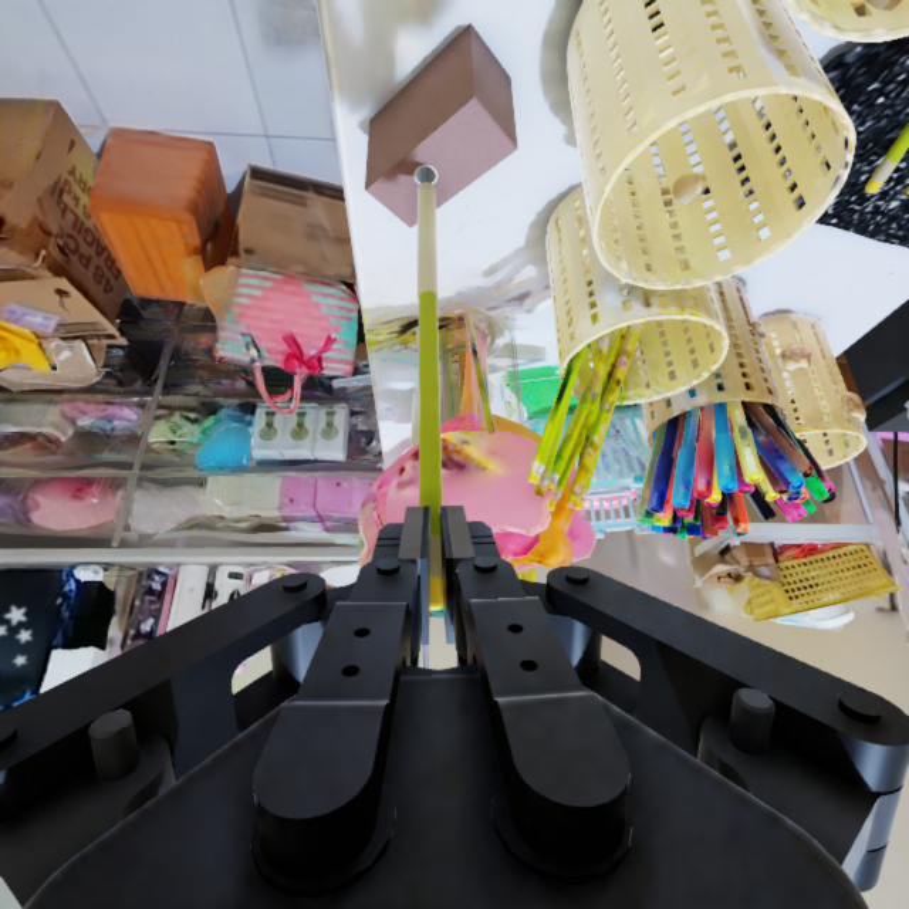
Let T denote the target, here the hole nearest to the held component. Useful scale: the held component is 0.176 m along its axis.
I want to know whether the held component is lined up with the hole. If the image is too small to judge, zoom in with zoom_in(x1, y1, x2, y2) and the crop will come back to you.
zoom_in(360, 130, 510, 280)
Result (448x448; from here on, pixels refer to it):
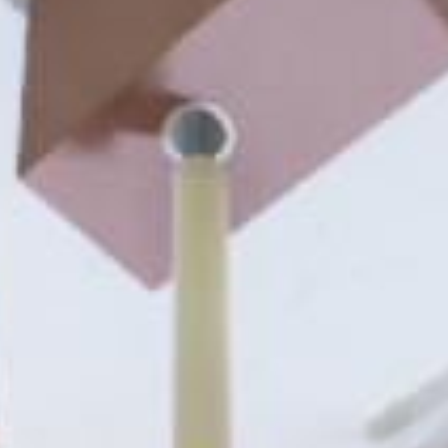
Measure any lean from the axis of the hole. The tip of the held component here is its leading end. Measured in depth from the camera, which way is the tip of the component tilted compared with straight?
Away from the camera
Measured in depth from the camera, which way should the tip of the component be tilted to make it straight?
Toward the camera
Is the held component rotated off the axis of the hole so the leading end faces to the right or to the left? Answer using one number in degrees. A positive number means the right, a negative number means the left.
-1
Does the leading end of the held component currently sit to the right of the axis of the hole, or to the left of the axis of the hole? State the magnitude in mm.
right, 0.2 mm
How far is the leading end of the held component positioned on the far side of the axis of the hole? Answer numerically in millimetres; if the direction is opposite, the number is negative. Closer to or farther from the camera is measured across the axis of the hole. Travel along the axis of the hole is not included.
-3.3
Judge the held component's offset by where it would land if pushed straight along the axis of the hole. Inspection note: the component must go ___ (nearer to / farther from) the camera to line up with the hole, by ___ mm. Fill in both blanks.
Farther from, 3.3 mm
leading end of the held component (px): (199, 171)
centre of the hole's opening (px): (198, 135)
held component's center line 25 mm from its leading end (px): (201, 292)
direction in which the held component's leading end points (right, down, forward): [-0.03, -0.88, 0.47]
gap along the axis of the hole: 11.4 mm
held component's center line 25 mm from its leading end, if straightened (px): (199, 302)
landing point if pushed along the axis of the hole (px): (199, 115)
